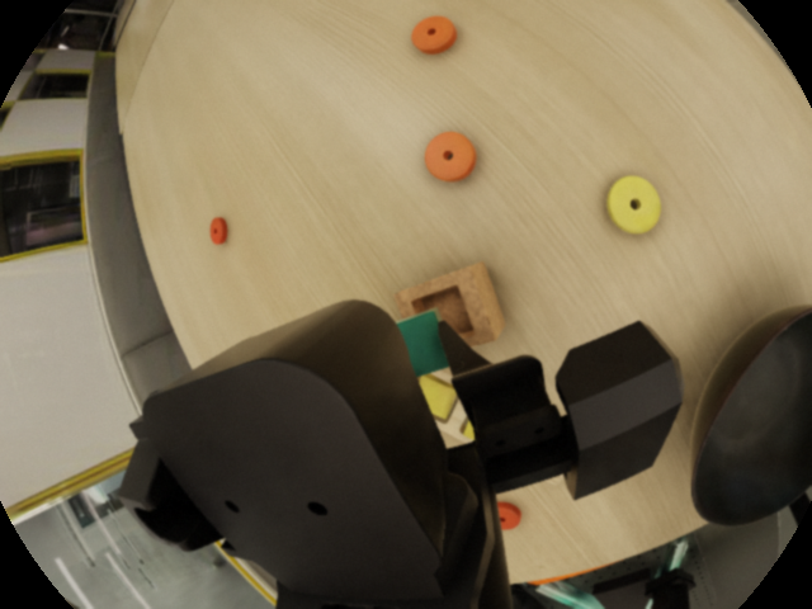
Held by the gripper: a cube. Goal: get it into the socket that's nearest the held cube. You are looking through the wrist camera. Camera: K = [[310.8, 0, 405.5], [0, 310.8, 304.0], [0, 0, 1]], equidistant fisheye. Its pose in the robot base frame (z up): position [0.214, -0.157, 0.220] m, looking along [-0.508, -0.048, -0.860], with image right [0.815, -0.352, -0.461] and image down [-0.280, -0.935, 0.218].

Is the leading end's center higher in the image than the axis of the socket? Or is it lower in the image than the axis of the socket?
Lower
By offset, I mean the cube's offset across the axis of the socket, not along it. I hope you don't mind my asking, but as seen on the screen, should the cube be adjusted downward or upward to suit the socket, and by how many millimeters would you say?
Upward, 10.4 mm
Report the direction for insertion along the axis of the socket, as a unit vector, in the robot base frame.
[0.00, 0.00, -1.00]
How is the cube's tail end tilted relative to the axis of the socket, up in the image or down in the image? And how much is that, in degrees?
Up, 9°
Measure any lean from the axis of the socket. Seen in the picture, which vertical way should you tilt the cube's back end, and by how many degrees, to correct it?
Down, 9°
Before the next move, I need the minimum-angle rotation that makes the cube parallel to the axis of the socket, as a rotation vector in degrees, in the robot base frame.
[2, -19, 0]
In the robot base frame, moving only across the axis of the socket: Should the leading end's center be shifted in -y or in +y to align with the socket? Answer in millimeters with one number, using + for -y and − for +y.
-7.0
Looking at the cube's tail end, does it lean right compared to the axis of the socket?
Yes
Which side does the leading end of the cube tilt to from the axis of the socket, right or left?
Left
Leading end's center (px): (420, 339)
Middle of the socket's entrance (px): (442, 317)
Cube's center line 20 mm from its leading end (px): (416, 346)
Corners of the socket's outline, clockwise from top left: (410, 300), (457, 284), (475, 335), (427, 347)
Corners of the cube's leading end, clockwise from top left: (387, 324), (437, 306), (454, 355), (404, 371)
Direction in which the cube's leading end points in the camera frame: [0.18, -0.08, 0.98]
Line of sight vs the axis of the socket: 26°
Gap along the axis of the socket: 18.8 mm
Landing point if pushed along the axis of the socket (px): (432, 331)
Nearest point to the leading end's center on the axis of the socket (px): (430, 325)
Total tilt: 19°
